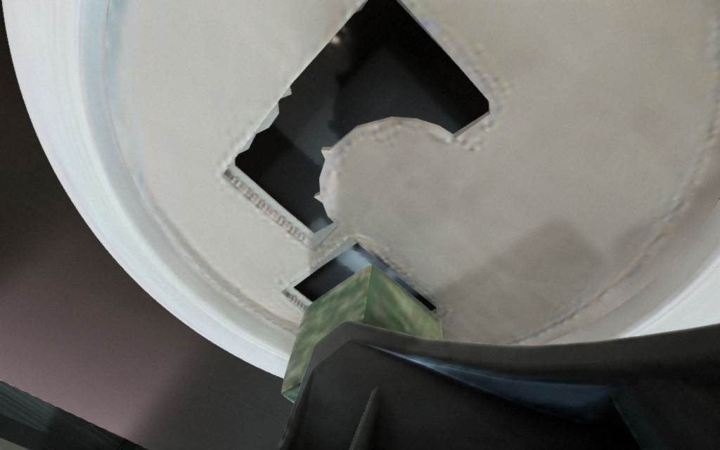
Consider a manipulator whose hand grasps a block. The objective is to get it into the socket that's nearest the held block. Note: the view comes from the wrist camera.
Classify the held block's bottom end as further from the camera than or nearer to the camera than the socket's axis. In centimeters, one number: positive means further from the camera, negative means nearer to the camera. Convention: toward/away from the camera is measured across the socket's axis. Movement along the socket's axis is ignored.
-0.14
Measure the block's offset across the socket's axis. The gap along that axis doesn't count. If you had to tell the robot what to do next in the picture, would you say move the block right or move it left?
I'd say move it left.
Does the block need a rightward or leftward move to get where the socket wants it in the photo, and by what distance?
Leftward, 4.9 mm
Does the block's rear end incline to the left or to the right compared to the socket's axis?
Right
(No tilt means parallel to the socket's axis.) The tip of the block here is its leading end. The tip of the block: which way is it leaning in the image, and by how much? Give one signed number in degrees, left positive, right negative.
2.2°
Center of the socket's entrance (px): [358, 301]
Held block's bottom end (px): [372, 312]
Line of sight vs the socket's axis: 47.6 degrees
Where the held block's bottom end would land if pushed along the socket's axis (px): [374, 302]
